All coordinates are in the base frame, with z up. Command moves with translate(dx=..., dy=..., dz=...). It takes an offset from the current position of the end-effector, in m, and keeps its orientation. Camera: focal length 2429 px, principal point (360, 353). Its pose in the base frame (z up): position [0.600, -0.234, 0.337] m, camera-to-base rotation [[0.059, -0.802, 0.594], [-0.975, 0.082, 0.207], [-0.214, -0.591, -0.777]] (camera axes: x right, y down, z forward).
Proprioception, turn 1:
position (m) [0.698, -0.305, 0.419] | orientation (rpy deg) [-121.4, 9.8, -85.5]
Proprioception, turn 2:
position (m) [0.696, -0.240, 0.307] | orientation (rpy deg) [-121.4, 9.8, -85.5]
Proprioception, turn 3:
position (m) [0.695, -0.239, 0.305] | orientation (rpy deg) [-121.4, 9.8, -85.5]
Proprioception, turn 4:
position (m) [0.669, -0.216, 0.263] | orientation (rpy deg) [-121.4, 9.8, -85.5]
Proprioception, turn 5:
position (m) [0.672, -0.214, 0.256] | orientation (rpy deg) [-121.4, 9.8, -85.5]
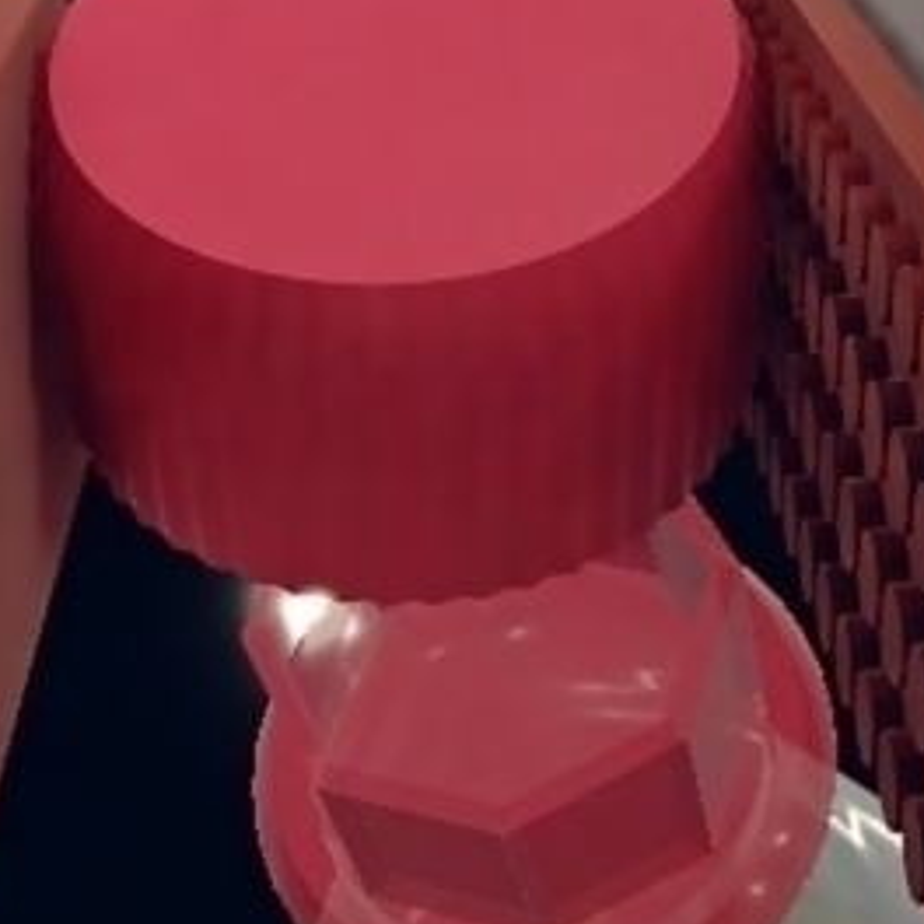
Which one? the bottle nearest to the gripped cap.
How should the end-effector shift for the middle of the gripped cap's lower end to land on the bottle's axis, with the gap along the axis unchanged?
translate(dx=-0.002, dy=0.000, dz=0.000)
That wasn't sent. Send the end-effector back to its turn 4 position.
translate(dx=-0.003, dy=-0.002, dz=0.007)
